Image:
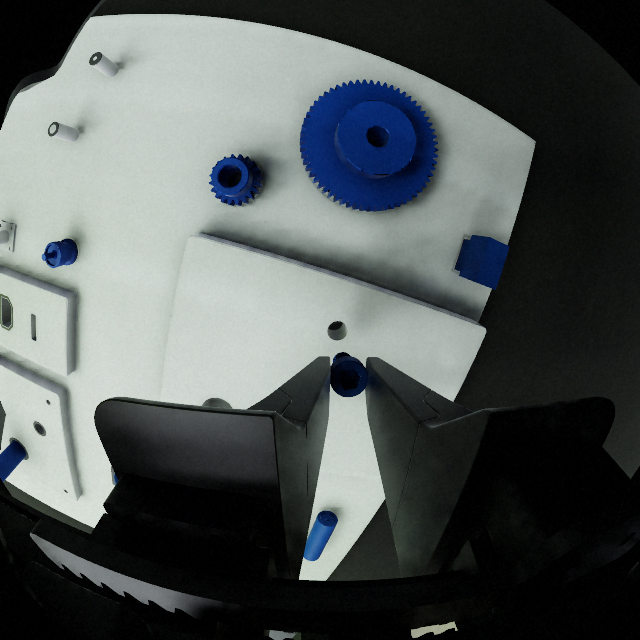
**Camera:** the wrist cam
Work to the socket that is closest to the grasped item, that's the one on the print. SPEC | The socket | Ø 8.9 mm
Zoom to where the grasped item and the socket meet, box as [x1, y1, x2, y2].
[270, 310, 390, 430]
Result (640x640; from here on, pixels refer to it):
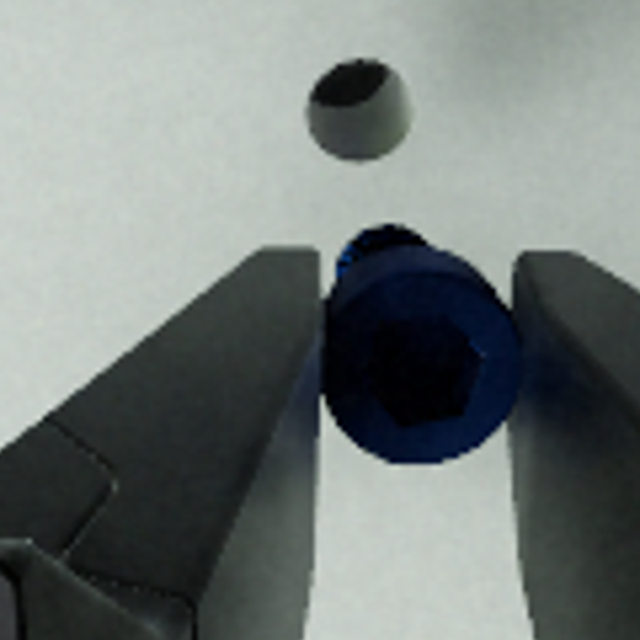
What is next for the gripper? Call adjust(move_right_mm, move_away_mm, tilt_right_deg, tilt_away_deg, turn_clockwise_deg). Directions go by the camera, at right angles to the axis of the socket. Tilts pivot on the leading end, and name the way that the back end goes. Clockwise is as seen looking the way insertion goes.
adjust(2.5, -7.3, -1, 13, 0)
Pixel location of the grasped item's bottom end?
(386, 274)
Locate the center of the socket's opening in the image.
(361, 111)
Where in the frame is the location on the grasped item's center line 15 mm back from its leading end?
(403, 319)
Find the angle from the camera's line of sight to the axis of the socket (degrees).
20.7
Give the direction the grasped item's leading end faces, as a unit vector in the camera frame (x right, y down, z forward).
[-0.01, -0.08, 1.00]
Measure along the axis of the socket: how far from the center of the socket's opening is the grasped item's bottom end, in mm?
15.8 mm
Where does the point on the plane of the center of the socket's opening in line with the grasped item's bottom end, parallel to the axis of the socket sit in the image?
(360, 197)
